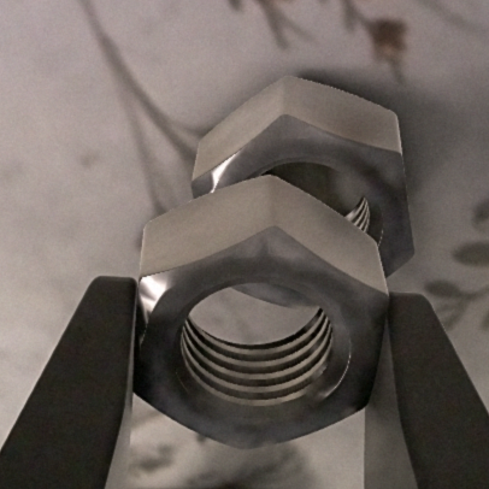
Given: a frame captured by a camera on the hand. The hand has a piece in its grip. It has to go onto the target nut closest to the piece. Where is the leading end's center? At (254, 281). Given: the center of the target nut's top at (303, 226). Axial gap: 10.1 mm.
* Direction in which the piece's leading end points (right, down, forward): [-0.03, -0.53, 0.85]
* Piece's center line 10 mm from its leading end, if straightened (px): (248, 342)
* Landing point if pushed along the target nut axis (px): (258, 227)
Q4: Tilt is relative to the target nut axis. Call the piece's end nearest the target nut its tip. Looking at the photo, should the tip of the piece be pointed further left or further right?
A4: It should be pointed further right.
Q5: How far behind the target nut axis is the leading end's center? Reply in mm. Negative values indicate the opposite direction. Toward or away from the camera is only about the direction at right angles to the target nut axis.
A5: 0.5
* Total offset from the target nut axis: 4.9 mm
